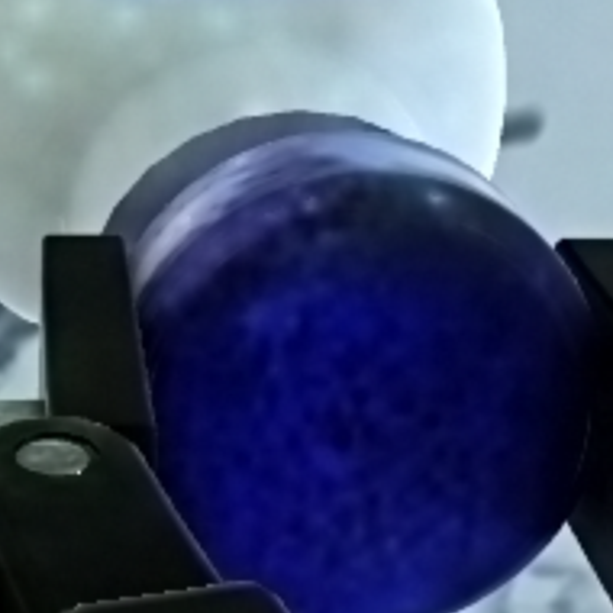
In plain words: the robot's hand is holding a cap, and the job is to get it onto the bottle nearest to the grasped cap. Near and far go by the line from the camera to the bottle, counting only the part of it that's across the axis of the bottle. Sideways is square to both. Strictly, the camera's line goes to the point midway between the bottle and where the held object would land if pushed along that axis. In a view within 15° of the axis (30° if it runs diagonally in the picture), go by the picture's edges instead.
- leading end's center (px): (330, 350)
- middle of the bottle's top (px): (282, 298)
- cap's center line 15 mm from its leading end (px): (364, 418)
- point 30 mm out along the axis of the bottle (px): (363, 477)
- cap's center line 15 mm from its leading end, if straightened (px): (373, 440)
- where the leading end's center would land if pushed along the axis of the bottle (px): (311, 310)
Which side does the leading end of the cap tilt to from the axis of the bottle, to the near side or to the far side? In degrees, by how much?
far side, 8°
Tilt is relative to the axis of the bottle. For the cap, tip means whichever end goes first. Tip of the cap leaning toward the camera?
No
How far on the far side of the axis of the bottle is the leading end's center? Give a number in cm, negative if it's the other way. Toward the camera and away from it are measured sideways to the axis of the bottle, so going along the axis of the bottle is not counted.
+0.24
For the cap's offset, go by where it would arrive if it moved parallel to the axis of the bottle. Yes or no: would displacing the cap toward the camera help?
Yes
